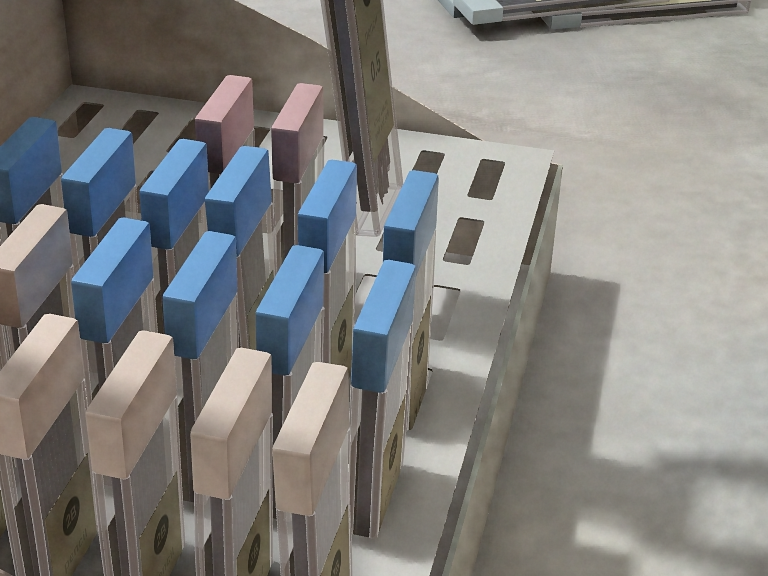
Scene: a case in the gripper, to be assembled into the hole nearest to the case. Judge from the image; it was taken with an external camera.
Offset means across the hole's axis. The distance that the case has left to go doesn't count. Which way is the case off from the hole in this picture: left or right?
right
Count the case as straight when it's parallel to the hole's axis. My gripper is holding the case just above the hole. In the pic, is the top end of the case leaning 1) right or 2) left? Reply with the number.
2
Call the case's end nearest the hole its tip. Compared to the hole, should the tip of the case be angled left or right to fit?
Left.
